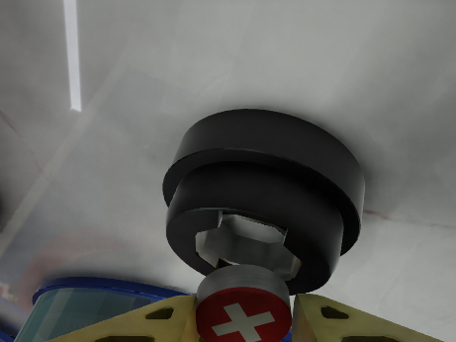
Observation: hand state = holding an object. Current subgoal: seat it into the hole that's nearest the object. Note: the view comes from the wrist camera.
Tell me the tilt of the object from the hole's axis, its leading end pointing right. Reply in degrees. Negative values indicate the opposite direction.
-12

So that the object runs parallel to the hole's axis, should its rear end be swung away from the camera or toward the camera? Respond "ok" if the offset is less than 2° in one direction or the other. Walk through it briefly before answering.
If it were straight, the object would be seen about 69° from end-on
It's seen about 49° from end-on
Its rear end leans 69 - 49 = 20° toward the camera, so its leading end points away from the camera
So: Away

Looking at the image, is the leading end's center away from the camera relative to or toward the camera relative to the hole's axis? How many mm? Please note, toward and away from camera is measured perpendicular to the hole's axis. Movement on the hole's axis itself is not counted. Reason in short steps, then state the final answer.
Leading end at (242, 296), hole at (246, 254)
Gap along the axis ≈ 8.3 mm
Pushed straight in, it lands at (251, 265)
Its miss has a component of 9.1 px away from the camera
Scale that way ≈ 1.81 px/mm
Offset = 9.1 / 1.81 = 5.0 mm
So: Away, 5.0 mm

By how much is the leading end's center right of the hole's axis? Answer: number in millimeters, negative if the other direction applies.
+1.8

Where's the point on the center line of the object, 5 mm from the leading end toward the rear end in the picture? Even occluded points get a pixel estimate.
(242, 313)

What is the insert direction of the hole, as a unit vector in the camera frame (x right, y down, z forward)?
[0.25, -0.78, 0.57]

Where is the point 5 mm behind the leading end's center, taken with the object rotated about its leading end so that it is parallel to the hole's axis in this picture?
(237, 316)
